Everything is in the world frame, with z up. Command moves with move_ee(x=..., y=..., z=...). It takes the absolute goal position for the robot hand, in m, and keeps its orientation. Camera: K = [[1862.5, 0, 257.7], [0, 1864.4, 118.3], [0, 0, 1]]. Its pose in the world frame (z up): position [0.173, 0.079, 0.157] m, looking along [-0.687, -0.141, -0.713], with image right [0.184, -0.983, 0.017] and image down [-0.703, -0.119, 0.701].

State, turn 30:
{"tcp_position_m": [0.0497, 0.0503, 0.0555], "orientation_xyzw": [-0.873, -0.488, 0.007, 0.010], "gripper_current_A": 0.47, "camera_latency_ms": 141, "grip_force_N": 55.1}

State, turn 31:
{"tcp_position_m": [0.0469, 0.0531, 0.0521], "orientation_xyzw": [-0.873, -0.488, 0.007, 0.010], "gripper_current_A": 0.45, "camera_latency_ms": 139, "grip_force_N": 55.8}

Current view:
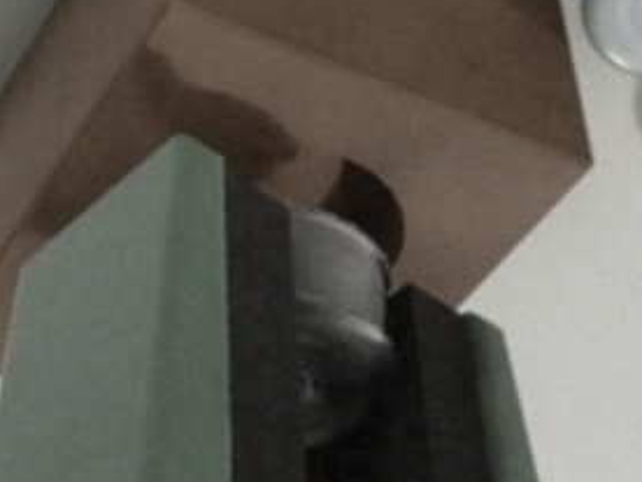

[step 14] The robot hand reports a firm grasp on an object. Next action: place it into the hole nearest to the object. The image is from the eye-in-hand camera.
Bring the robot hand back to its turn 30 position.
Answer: move_ee(x=0.0497, y=0.0503, z=0.0555)

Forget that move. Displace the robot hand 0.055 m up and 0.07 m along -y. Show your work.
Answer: Now at [0.0469, 0.0531, 0.0521]
Move by [0.0000, -0.0700, 0.0550]
x: 0.0469 + 0.0000 = 0.0469
y: 0.0531 - 0.0700 = -0.0169
z: 0.0521 + 0.0550 = 0.1071
So: move_ee(x=0.0469, y=-0.0169, z=0.1071)

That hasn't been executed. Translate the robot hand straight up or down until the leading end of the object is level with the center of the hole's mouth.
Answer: move_ee(x=0.0469, y=0.0531, z=0.0436)

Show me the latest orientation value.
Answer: [-0.873, -0.488, 0.007, 0.010]
